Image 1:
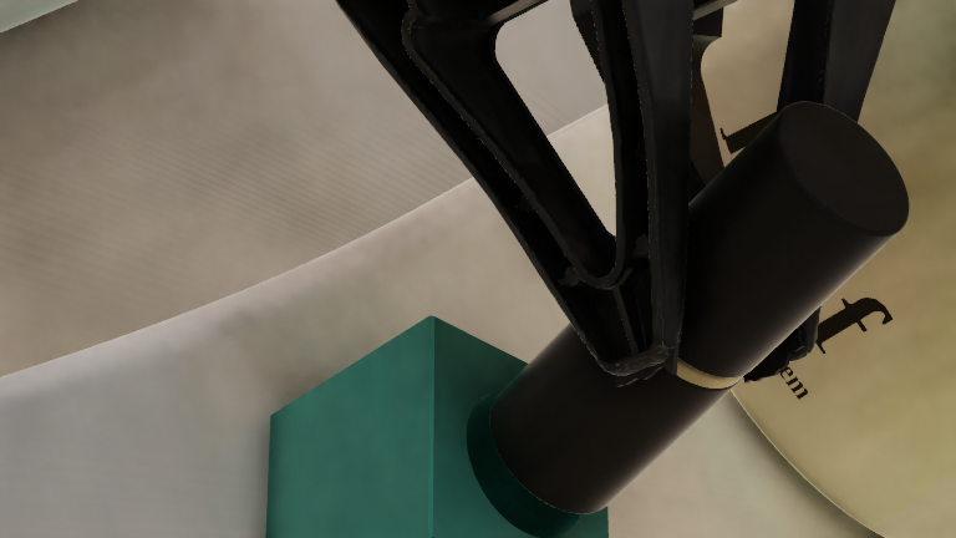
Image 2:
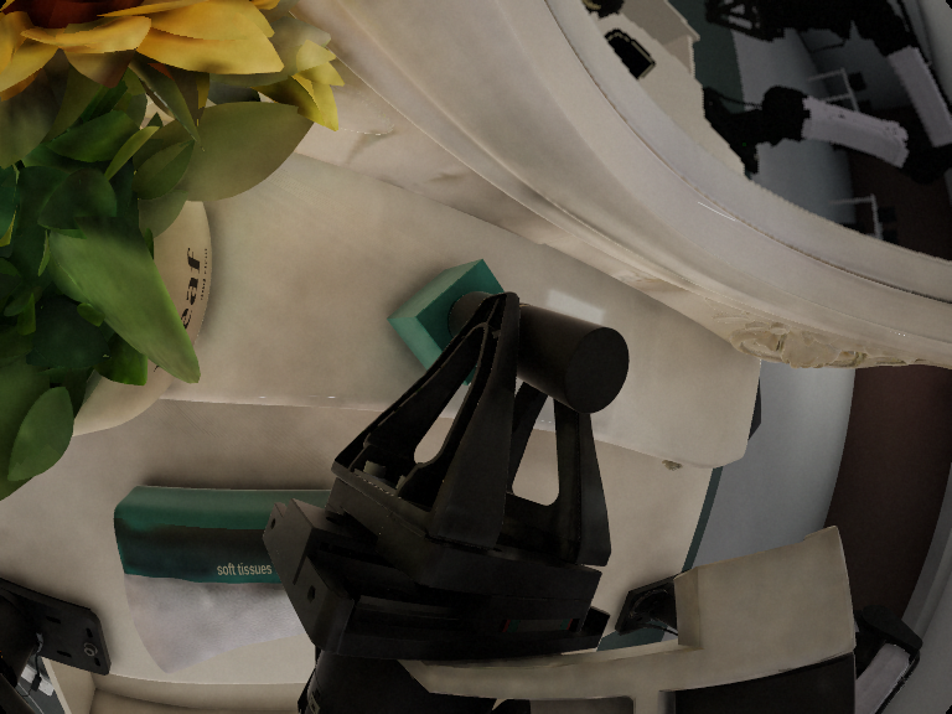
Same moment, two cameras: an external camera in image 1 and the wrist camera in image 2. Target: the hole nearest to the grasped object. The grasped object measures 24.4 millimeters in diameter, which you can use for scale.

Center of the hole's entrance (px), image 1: [525, 464]
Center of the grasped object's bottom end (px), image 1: [551, 450]
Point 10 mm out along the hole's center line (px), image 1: [569, 439]
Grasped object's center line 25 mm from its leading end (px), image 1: [645, 359]
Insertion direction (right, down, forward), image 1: [-0.67, 0.42, 0.61]
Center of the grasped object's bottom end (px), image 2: [475, 320]
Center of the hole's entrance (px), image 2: [473, 321]
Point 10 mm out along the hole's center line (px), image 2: [485, 321]
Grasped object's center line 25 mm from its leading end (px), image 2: [506, 332]
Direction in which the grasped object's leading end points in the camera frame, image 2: [-0.45, -0.26, 0.85]
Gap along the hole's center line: 0.005 m
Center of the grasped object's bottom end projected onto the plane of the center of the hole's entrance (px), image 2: [470, 320]
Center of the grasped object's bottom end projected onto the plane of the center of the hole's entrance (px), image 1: [532, 461]
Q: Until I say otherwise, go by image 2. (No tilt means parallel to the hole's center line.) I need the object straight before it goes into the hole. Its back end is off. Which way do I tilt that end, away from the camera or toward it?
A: Away from the camera.
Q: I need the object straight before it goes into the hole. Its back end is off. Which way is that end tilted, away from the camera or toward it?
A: Toward the camera.
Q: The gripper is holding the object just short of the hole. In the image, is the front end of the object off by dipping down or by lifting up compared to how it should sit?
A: up
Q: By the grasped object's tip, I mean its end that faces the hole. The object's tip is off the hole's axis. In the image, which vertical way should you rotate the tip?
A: Down
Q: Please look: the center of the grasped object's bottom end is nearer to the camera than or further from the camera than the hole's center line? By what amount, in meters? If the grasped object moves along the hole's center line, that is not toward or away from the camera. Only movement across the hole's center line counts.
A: 0.002 m nearer
